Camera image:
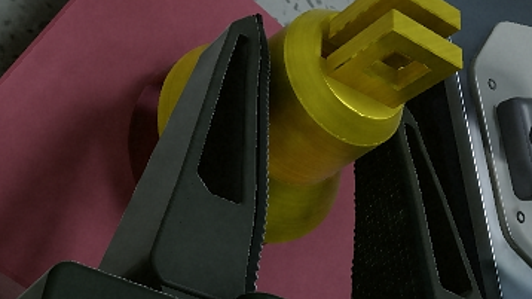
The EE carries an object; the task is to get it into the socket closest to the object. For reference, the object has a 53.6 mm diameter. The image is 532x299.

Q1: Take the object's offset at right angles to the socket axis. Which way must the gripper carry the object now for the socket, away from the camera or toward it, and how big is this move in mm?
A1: Away from the camera, 1 mm.
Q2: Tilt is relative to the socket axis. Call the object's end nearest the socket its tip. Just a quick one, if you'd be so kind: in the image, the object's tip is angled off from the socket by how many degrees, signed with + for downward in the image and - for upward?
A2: +6°
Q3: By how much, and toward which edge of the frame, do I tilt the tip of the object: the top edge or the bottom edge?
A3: 6° toward the top edge
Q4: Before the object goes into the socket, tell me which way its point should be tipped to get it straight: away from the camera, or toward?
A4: Away
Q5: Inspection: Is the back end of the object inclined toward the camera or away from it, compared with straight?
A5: The back end is inclined 6° away from the camera.
